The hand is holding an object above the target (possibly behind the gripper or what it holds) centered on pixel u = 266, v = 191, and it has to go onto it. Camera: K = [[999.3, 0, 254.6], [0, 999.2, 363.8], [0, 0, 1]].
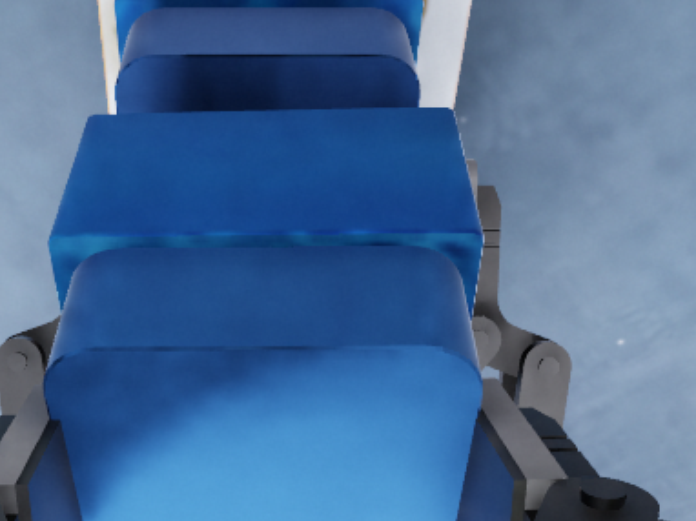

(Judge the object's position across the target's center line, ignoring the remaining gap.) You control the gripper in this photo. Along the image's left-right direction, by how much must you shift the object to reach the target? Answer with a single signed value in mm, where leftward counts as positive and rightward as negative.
+1.2 mm

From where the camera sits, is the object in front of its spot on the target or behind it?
behind

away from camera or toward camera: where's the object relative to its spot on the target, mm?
away from camera, 3.1 mm

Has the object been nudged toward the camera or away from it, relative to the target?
Away from it
